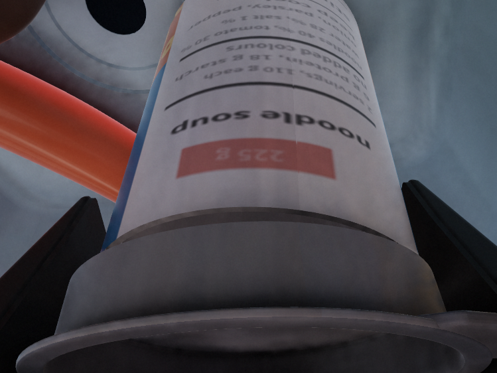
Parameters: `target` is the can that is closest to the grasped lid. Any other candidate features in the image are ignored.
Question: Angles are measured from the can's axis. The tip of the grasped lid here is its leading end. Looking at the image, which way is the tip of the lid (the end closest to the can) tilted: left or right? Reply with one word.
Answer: left
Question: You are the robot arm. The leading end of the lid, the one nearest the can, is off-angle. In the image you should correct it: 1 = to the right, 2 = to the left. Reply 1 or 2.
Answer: 1
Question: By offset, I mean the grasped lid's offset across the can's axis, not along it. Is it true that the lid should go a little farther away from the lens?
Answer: Yes
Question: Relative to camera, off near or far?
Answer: Near
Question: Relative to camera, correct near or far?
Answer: Far
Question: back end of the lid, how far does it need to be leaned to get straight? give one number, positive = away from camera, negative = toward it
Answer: -4°
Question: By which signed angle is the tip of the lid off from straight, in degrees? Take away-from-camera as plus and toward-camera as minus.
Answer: -4°
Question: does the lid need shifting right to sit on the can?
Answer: yes
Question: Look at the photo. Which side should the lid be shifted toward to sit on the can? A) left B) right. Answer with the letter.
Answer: B
